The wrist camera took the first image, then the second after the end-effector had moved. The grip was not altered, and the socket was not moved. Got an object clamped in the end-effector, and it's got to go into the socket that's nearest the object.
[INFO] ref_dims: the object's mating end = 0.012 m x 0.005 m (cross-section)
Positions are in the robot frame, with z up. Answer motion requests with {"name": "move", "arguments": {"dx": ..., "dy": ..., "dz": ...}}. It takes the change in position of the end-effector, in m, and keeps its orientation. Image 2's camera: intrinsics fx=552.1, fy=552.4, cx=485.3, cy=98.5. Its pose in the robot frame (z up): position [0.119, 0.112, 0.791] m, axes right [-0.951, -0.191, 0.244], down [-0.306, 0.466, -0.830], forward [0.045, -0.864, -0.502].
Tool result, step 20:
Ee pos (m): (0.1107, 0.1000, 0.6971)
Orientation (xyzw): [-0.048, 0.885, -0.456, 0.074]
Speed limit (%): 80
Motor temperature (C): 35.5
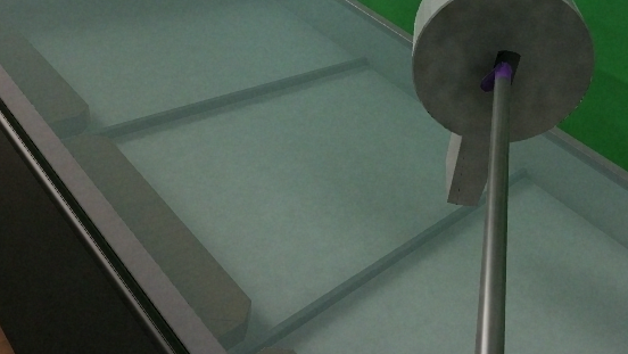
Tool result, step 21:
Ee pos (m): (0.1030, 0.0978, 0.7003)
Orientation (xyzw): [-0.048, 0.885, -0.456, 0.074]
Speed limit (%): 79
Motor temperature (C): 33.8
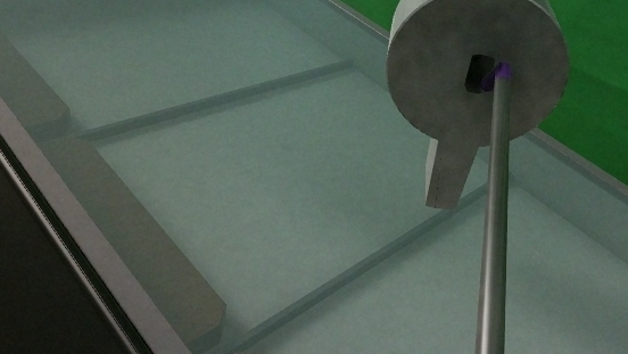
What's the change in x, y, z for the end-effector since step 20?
(-0.0077, -0.0022, 0.0032)
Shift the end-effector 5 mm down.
{"name": "move", "arguments": {"dx": 0.0000, "dy": 0.0000, "dz": -0.0050}}
